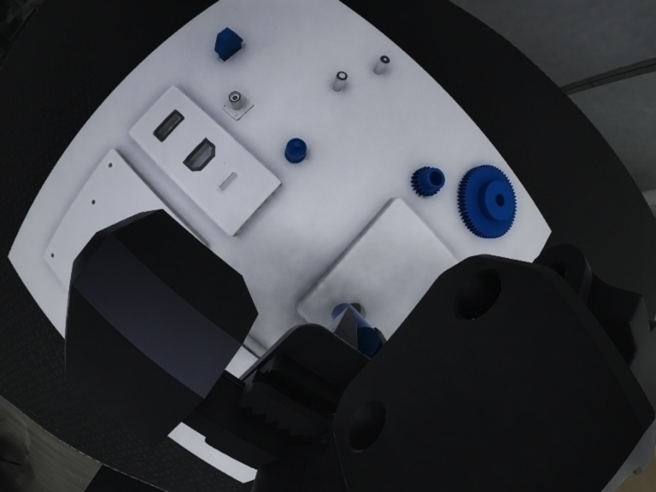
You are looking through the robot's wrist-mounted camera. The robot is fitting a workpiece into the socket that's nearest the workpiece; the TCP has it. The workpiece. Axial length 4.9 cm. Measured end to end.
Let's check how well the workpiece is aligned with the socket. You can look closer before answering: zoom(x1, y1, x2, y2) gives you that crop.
zoom(300, 260, 400, 360)
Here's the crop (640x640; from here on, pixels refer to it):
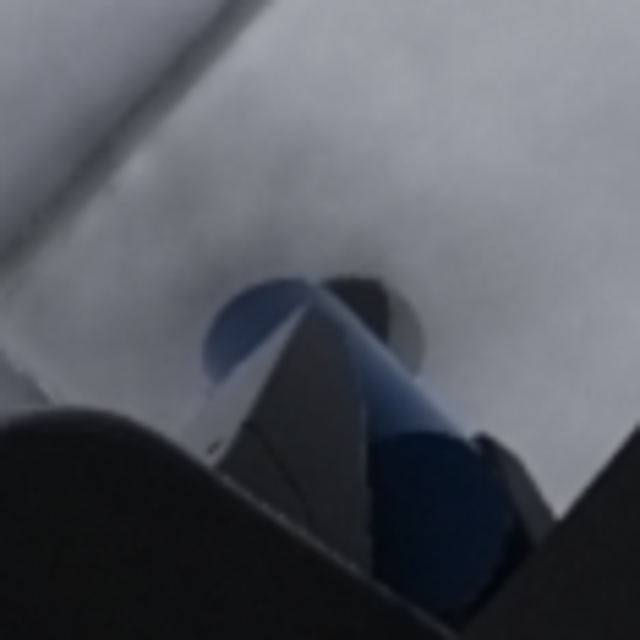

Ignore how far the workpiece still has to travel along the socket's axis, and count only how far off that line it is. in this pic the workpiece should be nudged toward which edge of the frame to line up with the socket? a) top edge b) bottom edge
b

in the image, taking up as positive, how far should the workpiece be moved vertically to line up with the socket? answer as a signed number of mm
-3.4 mm

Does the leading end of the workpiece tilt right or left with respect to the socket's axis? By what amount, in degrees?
Right, 1 degree
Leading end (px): (281, 355)
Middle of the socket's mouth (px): (348, 353)
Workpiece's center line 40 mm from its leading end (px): (382, 493)
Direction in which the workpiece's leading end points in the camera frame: [-0.15, -0.05, 0.99]
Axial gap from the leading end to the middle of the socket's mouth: 11.5 mm
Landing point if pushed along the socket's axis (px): (257, 327)
